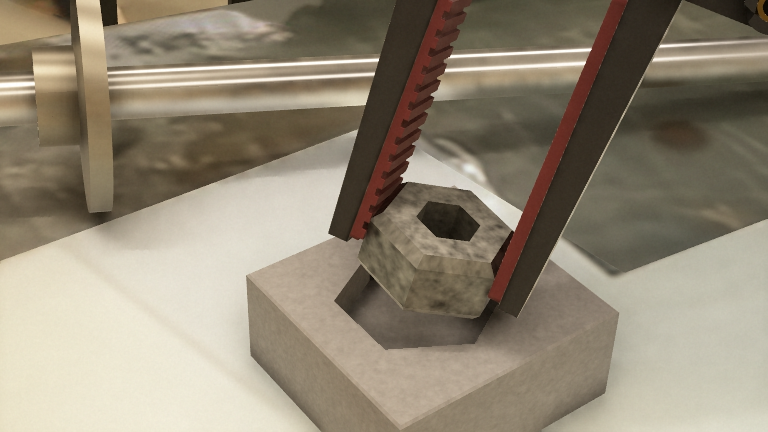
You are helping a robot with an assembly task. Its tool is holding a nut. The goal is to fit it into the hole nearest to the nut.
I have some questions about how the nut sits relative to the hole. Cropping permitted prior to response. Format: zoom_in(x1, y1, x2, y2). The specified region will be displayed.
zoom_in(180, 82, 530, 432)
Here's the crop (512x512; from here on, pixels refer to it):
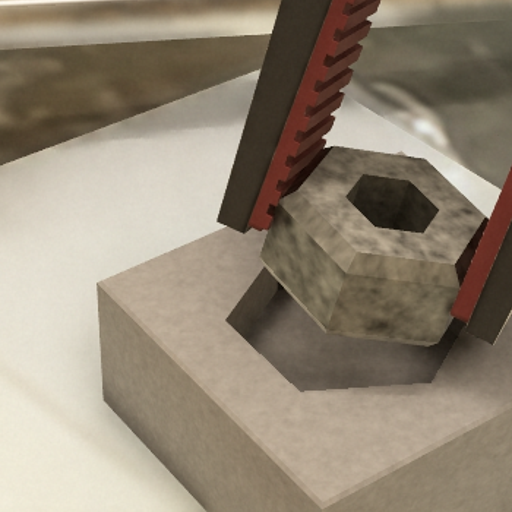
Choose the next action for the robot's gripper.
Swing the nut's top 13.2 degrees to the left, pivoting on its lower end. Shift the nut 2 mm to the left. Then slide it straight in.
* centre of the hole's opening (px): (351, 312)
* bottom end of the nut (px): (364, 280)
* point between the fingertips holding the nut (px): (377, 245)
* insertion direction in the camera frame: [-0.02, 0.79, 0.61]
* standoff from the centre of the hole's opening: 8 mm
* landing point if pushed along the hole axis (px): (362, 318)
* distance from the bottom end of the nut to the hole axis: 2 mm
